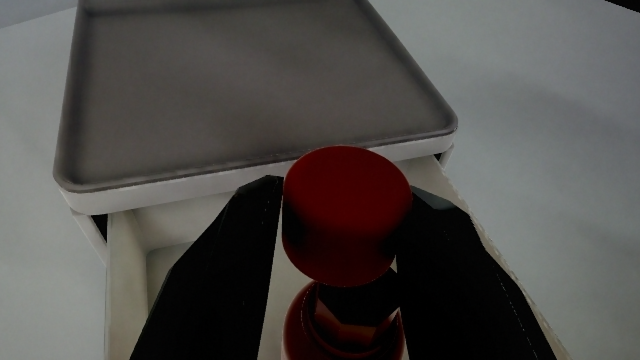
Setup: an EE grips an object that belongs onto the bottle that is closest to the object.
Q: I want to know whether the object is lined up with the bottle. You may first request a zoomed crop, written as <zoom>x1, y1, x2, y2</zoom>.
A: <zoom>210, 150, 420, 360</zoom>
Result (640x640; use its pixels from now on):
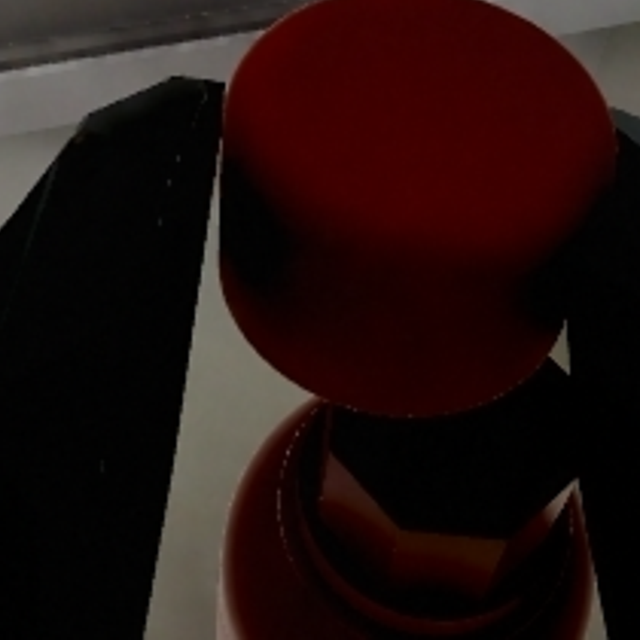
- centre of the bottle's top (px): [456, 411]
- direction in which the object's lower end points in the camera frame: [-0.08, 0.72, 0.69]
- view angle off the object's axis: 38.9°
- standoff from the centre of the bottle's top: 16.8 mm
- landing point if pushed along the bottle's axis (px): [373, 360]

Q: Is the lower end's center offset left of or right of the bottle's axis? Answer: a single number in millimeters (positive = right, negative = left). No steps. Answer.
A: -8.8

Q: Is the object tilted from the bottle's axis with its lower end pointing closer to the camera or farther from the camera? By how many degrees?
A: closer, 4.8°

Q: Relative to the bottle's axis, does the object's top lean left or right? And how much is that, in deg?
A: left, 1.1°

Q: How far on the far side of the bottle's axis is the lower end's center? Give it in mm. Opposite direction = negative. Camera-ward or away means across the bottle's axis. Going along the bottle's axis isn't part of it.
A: 2.7

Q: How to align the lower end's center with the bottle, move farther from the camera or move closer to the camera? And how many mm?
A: closer, 2.7 mm
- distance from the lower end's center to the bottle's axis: 9.2 mm
